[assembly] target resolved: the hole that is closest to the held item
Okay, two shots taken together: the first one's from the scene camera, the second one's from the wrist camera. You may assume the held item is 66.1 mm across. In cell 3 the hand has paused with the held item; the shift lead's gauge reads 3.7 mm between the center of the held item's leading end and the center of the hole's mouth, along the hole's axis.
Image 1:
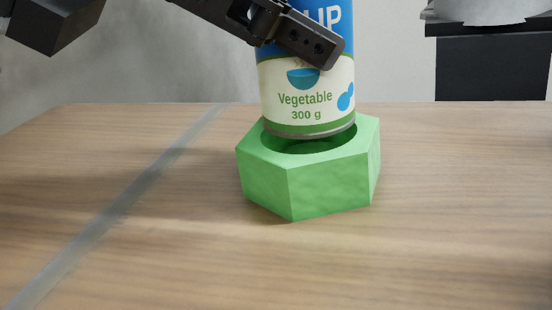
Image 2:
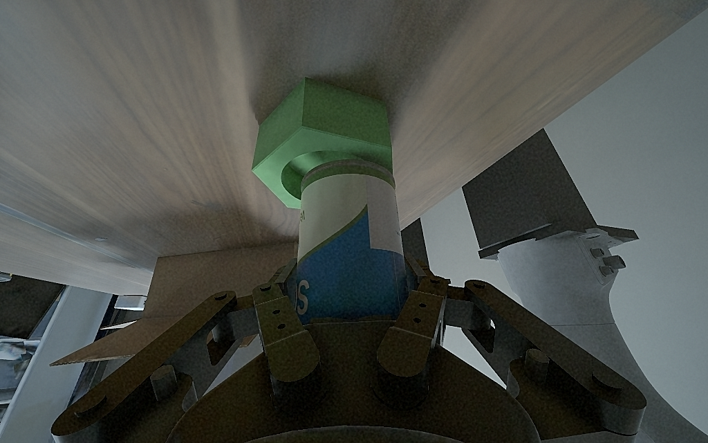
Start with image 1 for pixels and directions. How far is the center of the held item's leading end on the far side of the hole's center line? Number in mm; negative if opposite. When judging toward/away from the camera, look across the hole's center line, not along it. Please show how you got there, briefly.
Image 1: leading end at (308, 119), hole at (308, 131)
Image 2: leading end at (348, 188), hole at (329, 183)
Let g be the gap along the axis, d the offset away from image 1's camera, and s the offset to the right in image 1
s ≈ 1.3 mm
In image 1 it looks 8.8 mm out along the axis: 0.91 g + 0.41 d = 8.8
In image 2 it looks 13.2 mm across the axis (right is positive): 1.0 d + 0.06 s = 13.2
Solving: g = 3.8 mm, d = 13.1 mm
Final answer: +13.1
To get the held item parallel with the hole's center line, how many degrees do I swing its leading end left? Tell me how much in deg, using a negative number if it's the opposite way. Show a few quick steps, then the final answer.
Leading end at (308, 119)
50 mm back along its center line: (303, 50)
If it were straight, that would be at (301, 50)
The difference has a component of 2.5 px right
At about 1.52 px/mm, that's 2.5 / 1.52 = 1.6 mm
Its rear end leans asin(1.6 / 50) = 2° that way, so its leading end points left
Final answer: -2
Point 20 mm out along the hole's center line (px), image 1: (305, 104)
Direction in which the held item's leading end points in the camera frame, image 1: [0.09, 0.89, 0.46]
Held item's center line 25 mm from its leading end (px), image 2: (349, 220)
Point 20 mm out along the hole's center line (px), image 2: (329, 208)
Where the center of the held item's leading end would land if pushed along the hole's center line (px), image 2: (348, 184)
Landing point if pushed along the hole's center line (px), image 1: (309, 124)
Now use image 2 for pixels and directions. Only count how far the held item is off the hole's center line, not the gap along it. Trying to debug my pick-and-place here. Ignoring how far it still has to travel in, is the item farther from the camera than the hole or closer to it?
Farther
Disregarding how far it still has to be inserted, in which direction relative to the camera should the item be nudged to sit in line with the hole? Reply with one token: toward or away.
toward
